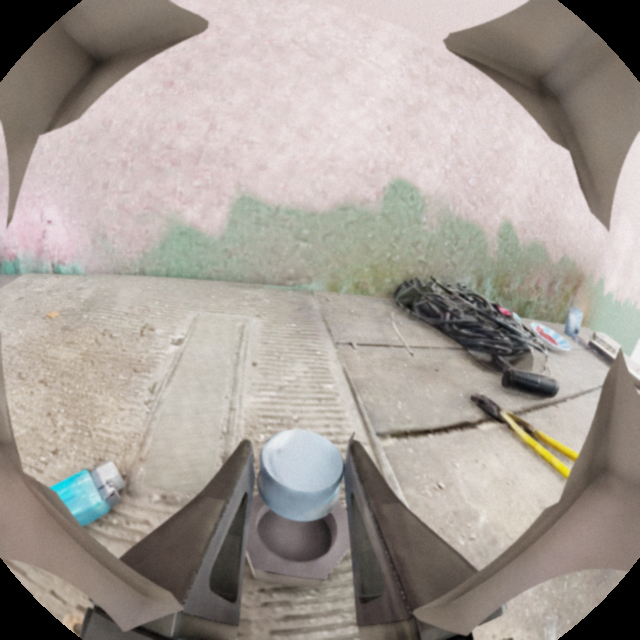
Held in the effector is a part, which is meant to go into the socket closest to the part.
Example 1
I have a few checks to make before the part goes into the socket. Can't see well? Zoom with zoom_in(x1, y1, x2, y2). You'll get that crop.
zoom_in(200, 430, 370, 600)
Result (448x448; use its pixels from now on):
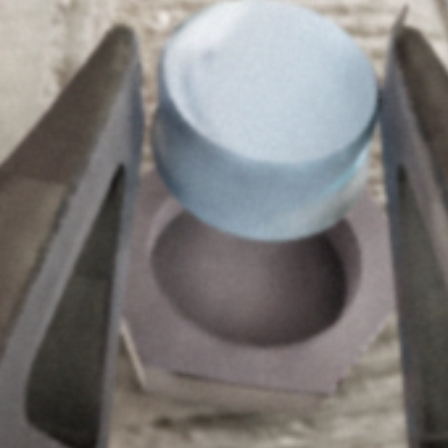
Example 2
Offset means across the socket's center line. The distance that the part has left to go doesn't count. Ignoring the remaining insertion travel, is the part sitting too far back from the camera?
Yes.
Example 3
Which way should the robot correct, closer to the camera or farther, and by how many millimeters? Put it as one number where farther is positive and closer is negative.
-10.4 mm
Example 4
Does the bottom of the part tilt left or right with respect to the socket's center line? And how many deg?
Left, 1°
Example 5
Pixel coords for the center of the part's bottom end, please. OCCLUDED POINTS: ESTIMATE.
(260, 147)
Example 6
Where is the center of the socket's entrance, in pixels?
(256, 253)
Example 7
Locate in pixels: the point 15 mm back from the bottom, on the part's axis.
(274, 95)
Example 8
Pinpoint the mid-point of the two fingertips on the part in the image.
(263, 55)
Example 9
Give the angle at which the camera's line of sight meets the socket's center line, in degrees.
22°
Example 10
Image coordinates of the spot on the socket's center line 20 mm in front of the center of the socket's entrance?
(271, 208)
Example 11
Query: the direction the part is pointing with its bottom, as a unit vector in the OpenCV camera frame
[-0.19, 0.90, 0.40]
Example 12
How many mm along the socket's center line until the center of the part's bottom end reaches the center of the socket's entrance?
19.4 mm
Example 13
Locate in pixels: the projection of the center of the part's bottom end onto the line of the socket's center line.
(271, 209)
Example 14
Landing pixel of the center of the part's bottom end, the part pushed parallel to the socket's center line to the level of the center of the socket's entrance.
(247, 198)
